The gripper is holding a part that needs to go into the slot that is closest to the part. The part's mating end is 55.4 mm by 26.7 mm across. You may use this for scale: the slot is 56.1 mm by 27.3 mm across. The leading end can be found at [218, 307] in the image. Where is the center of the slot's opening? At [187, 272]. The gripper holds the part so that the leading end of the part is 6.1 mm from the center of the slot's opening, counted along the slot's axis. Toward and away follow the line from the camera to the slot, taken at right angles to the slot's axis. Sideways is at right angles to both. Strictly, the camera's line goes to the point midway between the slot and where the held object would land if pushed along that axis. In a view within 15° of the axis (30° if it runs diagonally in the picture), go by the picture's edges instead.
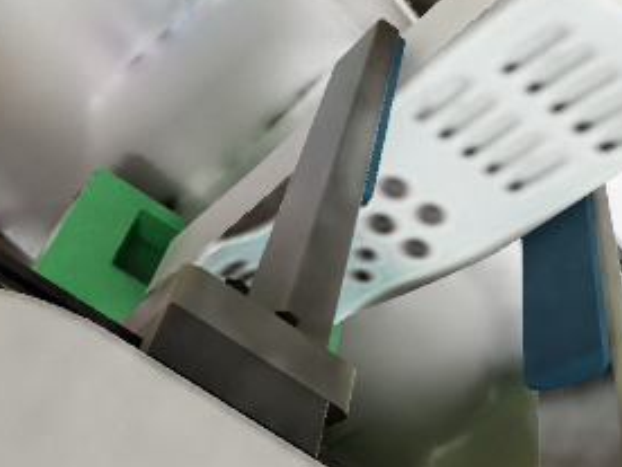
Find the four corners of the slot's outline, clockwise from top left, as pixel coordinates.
[140, 206], [257, 280], [237, 341], [110, 263]

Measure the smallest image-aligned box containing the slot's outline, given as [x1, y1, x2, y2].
[110, 206, 257, 341]

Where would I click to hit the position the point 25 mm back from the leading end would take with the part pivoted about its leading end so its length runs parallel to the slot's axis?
[253, 280]

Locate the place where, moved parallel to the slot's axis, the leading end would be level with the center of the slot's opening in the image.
[211, 313]

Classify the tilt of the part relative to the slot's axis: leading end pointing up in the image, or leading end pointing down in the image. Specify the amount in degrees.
1 degree up

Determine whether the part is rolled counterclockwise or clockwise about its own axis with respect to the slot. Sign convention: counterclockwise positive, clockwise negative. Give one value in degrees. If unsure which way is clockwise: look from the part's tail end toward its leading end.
0

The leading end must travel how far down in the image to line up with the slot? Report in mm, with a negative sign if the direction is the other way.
-17.0

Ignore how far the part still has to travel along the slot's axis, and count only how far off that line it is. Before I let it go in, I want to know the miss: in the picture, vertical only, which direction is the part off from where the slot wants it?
Down

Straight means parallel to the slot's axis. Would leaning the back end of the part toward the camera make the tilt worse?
No

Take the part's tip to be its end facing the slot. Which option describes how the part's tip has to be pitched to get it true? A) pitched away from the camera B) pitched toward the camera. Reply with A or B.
A

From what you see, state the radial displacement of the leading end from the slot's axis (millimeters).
17.2
